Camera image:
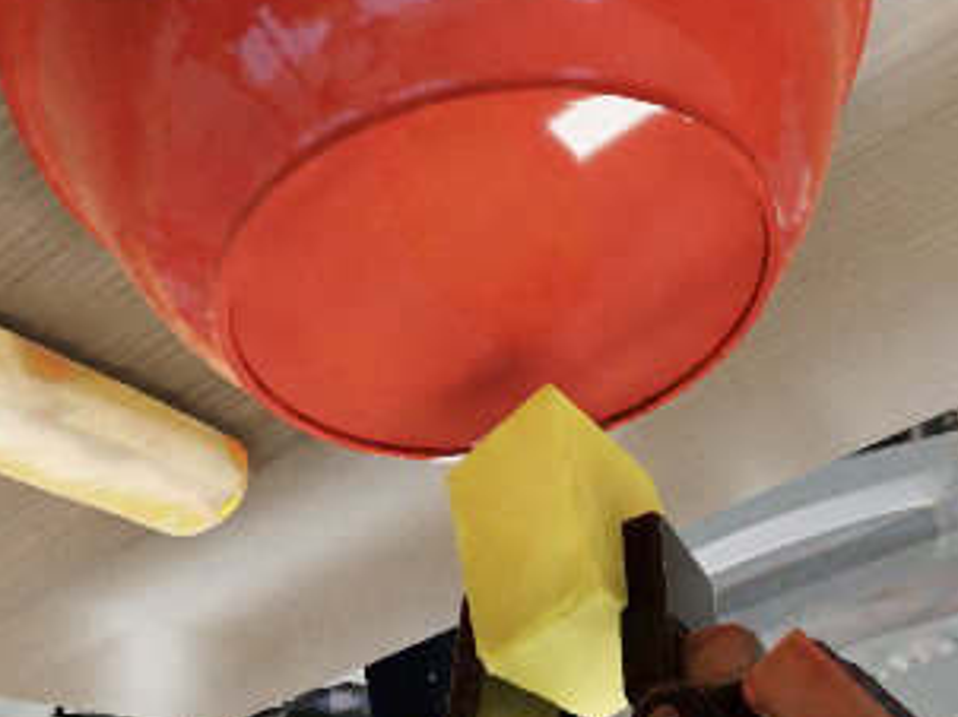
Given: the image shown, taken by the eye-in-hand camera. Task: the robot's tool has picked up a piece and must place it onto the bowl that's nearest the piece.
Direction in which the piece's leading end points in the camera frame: [-0.22, -0.83, 0.51]
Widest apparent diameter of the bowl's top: 540 px
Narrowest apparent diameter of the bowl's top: 342 px
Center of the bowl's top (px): [509, 309]
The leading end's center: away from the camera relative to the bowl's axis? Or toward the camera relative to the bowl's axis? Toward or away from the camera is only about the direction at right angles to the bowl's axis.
Away
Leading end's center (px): [553, 474]
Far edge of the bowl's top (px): [538, 439]
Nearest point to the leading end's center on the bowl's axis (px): [531, 416]
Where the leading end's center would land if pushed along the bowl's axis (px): [531, 374]
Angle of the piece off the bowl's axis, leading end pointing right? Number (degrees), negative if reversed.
-0.6
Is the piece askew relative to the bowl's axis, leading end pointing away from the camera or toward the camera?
Away
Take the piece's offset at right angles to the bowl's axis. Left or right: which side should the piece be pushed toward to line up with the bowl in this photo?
left
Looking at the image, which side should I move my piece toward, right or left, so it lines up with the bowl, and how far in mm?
Left, 1.4 mm
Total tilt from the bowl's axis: 4.0°
